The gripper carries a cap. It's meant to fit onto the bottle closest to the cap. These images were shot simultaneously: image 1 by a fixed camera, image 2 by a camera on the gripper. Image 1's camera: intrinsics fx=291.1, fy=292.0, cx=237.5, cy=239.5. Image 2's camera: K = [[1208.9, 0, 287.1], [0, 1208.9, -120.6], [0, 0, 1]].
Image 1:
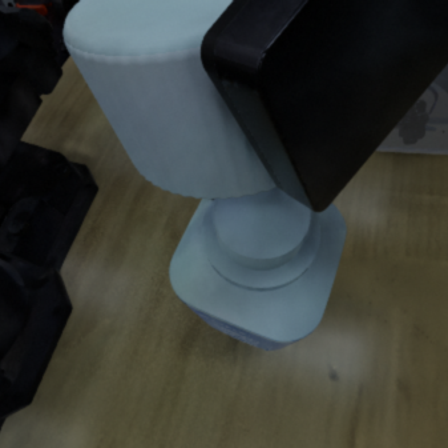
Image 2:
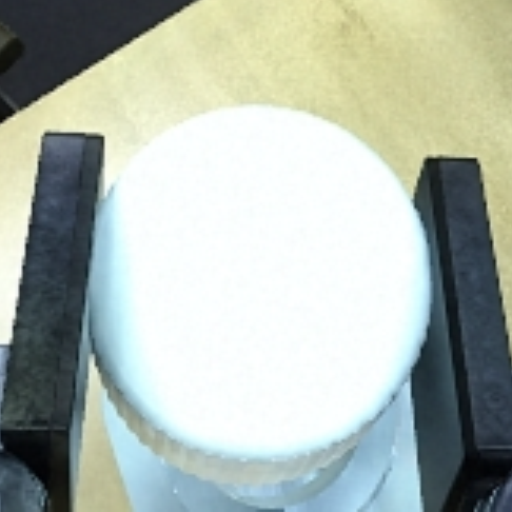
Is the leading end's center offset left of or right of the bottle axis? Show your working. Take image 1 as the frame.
Leading end at [236, 117], bottle at [261, 212]
Gap along the axis ≈ 33.8 mm
Pushed straight on, it lands at [242, 207]
Its miss has a component of 18.8 px left
Scale that way ≈ 3.46 px/mm
Offset = 18.8 / 3.46 = 5.4 mm
So: left
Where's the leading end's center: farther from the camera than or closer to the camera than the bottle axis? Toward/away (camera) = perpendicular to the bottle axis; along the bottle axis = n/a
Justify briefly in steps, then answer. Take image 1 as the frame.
Image 1: leading end at [236, 117], bottle at [261, 212]
Image 2: leading end at [250, 309], bottle at [261, 393]
Let g be the gap along the axis, d the offset away from image 1's camera, and s the offset to the right in image 1
s ≈ -5.4 mm
In image 1 it looks 17.1 mm out along the axis: 0.47 g + 0.88 d + 0.06 s = 17.1
In image 2 it looks 8.2 mm out along the axis: 0.27 g - 0.96 d - 0.08 s = 8.2
Solving: g = 34.2 mm, d = 1.5 mm
So: farther
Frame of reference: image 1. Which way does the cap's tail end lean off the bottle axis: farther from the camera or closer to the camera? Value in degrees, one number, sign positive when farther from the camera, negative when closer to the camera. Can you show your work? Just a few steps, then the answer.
If it were straight, the cap would be seen about 46° from end-on
It's seen about 58° from end-on
Its tail end leans 58 - 46 = 12° farther from the camera, so its leading end points closer to the camera
So: 12
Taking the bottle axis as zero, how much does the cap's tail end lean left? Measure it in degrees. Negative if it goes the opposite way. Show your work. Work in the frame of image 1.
Leading end at [236, 117]
10 mm back along its center line: [225, 59]
If it were straight, that would be at [233, 66]
The difference has a component of 8.9 px left
At about 6.48 px/mm, that's 8.9 / 6.48 = 1.4 mm
Its tail end leans asin(1.4 / 10) = 8° that way, so its leading end points right
So: 8
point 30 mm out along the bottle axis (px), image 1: [265, 139]
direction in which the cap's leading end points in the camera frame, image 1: [0.18, 0.57, 0.80]
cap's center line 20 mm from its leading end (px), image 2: [260, 268]
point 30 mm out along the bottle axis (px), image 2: [218, 342]
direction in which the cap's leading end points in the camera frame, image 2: [-0.08, 0.53, 0.84]
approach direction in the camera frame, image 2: [0.17, 0.56, 0.81]
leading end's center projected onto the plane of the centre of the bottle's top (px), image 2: [294, 371]
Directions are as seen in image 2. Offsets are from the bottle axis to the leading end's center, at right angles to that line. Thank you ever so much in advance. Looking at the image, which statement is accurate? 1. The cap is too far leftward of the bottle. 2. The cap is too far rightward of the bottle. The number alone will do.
2
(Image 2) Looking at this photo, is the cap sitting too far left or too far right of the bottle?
It's sitting too far right.
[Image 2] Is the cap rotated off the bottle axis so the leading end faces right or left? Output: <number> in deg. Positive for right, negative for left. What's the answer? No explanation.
-14
